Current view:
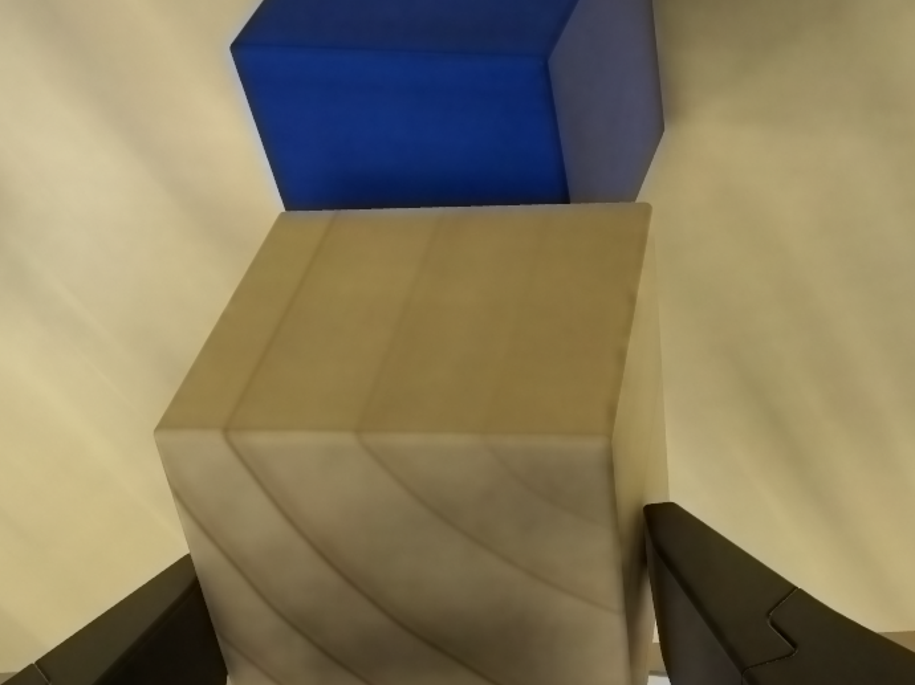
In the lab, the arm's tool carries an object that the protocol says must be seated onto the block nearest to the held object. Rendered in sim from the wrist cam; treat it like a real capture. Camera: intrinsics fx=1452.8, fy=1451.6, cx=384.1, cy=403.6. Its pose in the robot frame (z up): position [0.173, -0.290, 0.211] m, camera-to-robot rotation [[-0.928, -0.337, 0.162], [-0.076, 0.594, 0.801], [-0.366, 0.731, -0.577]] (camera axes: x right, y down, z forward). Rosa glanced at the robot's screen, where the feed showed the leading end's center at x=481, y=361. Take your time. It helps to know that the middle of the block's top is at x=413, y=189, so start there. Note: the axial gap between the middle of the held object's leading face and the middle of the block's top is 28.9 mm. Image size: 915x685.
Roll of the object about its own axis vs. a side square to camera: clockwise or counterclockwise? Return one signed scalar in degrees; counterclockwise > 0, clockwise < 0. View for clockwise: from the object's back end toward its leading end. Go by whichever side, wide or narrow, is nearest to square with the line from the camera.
21
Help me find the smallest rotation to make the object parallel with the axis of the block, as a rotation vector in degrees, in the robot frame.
[-14, 7, 0]
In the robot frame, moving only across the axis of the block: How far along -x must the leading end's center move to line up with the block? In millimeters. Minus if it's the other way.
-21
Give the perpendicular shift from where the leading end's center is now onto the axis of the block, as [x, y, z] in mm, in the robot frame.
[21.5, 1.0, 0.0]
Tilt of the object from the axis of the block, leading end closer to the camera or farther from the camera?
Farther
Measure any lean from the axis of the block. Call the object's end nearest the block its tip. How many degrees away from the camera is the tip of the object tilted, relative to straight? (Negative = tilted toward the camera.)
15°
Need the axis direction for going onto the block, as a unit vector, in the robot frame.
[0.00, 0.00, -1.00]
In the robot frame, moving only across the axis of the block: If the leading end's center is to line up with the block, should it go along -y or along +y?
+y
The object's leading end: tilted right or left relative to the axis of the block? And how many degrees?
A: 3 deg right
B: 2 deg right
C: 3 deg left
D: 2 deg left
C
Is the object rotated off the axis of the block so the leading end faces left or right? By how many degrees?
Left, 3 deg
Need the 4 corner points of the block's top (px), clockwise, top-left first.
x=223, y=45, x=546, y=58, x=589, y=324, x=309, y=291
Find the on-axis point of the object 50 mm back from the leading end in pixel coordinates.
x=405, y=605
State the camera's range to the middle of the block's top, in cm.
23.2 cm
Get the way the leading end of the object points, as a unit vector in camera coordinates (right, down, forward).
[0.23, -0.60, 0.77]
